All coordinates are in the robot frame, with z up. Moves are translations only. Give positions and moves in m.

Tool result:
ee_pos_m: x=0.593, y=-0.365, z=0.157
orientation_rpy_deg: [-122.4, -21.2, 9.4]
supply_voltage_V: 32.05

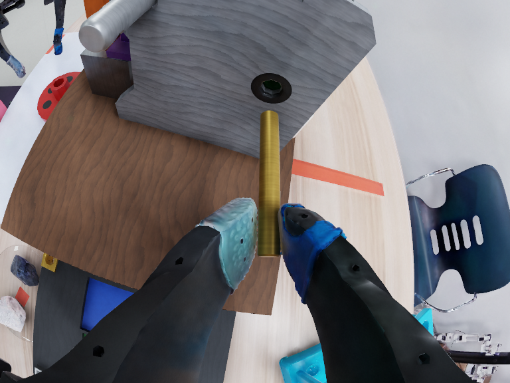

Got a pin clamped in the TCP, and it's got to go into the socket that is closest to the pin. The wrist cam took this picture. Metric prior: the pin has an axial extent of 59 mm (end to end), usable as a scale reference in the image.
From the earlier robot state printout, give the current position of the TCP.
x=0.593, y=-0.365, z=0.157
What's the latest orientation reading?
[-122.4, -21.2, 9.4]
